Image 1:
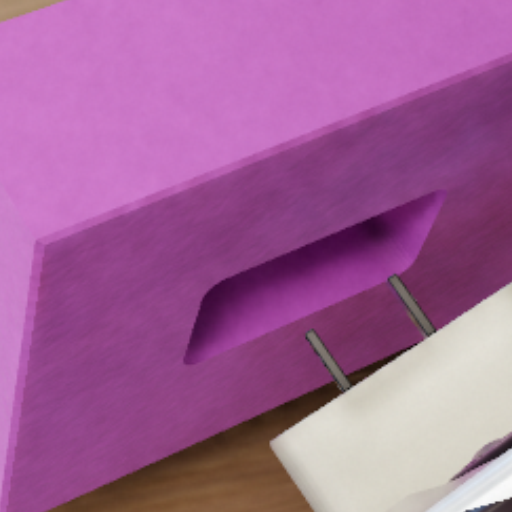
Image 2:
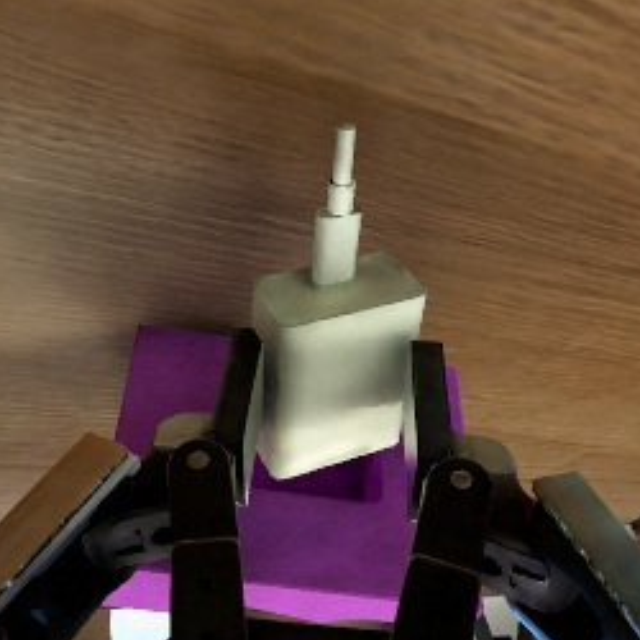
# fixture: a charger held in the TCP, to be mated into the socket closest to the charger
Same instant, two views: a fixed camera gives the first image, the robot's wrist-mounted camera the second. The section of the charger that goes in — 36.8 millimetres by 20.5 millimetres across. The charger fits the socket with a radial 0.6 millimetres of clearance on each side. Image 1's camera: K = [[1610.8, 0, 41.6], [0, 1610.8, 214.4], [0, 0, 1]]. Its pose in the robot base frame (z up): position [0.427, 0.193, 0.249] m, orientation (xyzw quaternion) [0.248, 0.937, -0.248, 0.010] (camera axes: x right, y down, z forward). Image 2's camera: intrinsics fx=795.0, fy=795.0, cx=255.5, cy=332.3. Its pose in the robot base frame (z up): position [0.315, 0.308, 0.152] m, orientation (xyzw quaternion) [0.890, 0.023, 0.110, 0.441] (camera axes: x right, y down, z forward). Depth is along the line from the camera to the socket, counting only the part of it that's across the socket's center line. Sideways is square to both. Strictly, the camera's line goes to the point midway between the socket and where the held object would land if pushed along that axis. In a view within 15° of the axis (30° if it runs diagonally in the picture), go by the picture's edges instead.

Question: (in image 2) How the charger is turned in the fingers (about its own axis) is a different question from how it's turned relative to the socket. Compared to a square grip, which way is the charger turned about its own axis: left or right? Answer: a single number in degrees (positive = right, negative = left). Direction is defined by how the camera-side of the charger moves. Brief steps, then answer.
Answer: Across its leading end, its midline runs from [297, 467] to [343, 453]
Square in the fingers, that would run from [294, 457] to [346, 463]
So it's rolled about 30° right
Answer: +30
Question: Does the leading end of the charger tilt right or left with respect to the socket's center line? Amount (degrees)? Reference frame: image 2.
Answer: 11° right
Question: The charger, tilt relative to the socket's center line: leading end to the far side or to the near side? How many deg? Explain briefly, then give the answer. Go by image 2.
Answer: Leading end at [320, 460]
50 mm back along its center line: [335, 310]
If it were straight, that would be at [365, 350]
The difference has a component of 32.3 px to the far side
At about 3.35 px/mm, that's 32.3 / 3.35 = 9.6 mm
Its back end leans asin(9.6 / 50) = 11° that way, so its leading end points to the near side
Answer: 11° to the near side
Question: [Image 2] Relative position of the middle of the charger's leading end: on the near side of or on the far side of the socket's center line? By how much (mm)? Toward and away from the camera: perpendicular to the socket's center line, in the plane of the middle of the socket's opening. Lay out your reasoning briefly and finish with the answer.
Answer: Image 2: leading end at [320, 460], socket at [315, 461]
Image 1: leading end at [349, 304], socket at [314, 278]
Let g be the gap along the axis, d the offset away from image 2's camera, and s the offset to the right in image 2
s ≈ 1.1 mm
In image 2 it looks 0.6 mm out along the axis: 0.52 g + 0.86 d = 0.6
In image 1 it looks 5.2 mm out along the axis: 0.93 g + 0.24 d - 0.26 s = 5.2
Solving: g = 6.8 mm, d = -3.4 mm
Answer: 3.4 mm to the near side
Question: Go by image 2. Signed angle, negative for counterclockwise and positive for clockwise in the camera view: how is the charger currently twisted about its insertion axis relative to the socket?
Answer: -26°
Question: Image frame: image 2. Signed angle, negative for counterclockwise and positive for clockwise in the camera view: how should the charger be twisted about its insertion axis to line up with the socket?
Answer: 26°
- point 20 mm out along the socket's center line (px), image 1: [399, 400]
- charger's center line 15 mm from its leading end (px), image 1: [417, 402]
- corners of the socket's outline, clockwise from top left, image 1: [205, 286], [453, 183], [409, 270], [179, 371]
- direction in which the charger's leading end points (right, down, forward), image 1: [-0.54, -0.82, 0.21]
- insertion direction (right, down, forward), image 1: [-0.46, -0.75, 0.47]
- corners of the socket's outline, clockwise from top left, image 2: [251, 419], [381, 436], [383, 505], [245, 487]
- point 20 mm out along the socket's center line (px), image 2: [330, 423]
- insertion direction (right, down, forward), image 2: [-0.14, 0.61, 0.78]
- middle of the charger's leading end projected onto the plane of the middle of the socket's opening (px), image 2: [315, 472]
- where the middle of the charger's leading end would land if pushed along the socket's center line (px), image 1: [320, 264]
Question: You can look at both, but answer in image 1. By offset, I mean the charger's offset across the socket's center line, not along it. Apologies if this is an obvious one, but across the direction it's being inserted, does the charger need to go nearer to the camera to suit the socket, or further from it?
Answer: further
